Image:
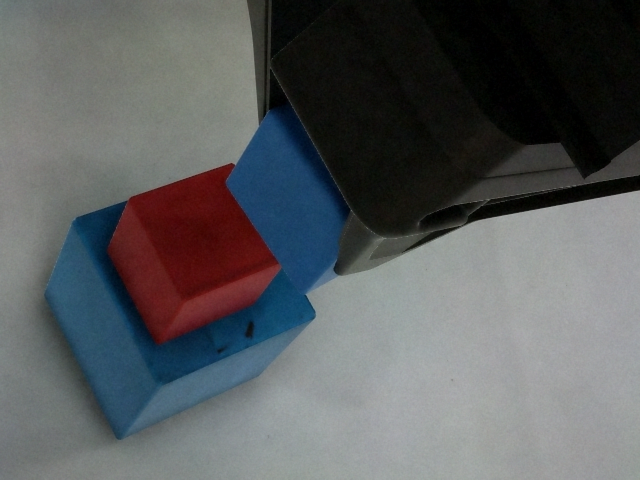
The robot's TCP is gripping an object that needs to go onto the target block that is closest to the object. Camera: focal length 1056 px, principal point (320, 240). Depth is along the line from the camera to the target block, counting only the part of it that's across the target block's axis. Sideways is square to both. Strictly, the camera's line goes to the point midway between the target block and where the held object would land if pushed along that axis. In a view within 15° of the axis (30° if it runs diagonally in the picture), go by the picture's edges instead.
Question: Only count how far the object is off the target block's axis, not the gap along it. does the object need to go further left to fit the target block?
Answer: yes
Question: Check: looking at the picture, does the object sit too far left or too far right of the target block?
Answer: Too far right
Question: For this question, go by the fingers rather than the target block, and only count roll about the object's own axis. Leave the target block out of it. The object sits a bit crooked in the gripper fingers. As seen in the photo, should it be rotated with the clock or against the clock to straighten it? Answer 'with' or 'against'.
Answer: with
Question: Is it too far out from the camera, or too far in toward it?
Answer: Too far in toward the camera, 0.8 mm.
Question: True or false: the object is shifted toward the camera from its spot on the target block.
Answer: True
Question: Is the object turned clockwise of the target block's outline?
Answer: No.
